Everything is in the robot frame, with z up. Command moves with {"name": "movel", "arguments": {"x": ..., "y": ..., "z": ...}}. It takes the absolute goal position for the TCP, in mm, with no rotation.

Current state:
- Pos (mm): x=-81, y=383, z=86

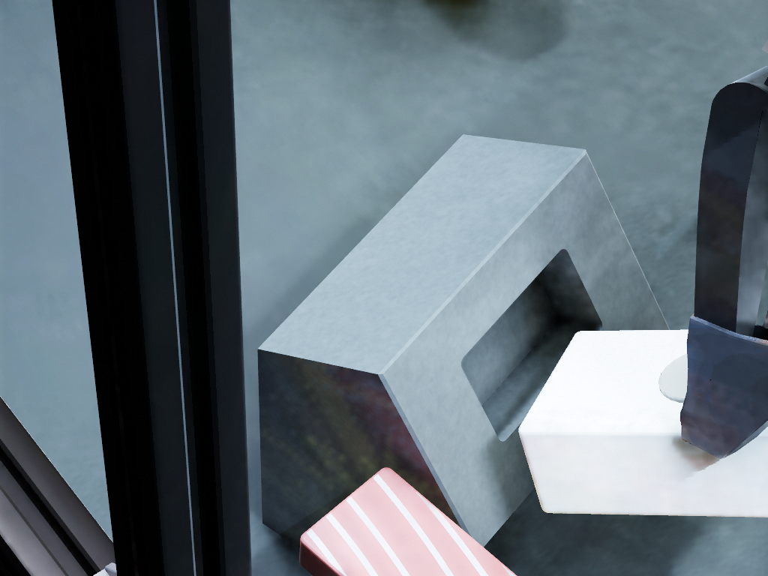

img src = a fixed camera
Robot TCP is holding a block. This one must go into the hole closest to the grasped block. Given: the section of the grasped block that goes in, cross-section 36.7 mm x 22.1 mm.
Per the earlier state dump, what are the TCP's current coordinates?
x=-81, y=383, z=86

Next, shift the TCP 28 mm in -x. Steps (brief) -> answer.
Now at x=-81, y=383, z=86
Move by x=-28, y=0, z=0
x: -81 - 28 = -109
y: 383 + 0 = 383
z: 86 + 0 = 86
So: {"name": "movel", "arguments": {"x": -109, "y": 383, "z": 86}}
